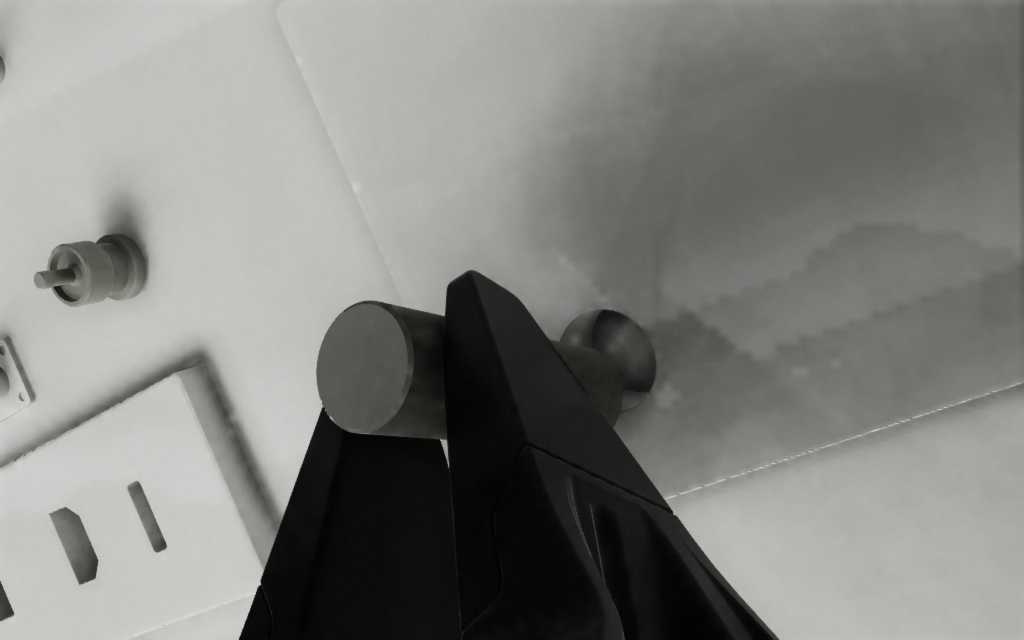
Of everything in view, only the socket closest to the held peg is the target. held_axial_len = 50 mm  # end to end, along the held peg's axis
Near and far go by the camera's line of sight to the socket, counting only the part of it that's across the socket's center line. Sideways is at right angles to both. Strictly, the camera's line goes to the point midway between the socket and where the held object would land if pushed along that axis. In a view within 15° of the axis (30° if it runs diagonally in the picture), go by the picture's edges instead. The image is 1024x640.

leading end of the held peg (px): (579, 398)
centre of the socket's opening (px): (605, 361)
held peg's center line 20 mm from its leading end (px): (505, 387)
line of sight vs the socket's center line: 26 degrees
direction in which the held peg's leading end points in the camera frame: [0.58, 0.14, 0.80]
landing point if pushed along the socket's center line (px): (590, 391)

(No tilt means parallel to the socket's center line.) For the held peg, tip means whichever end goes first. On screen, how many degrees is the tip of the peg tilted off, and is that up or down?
20°, down

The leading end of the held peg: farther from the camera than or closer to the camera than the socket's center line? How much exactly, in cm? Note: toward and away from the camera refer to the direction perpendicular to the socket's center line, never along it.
0.51 cm farther

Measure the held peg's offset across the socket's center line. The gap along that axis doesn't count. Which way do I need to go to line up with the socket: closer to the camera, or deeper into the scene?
Closer to the camera.
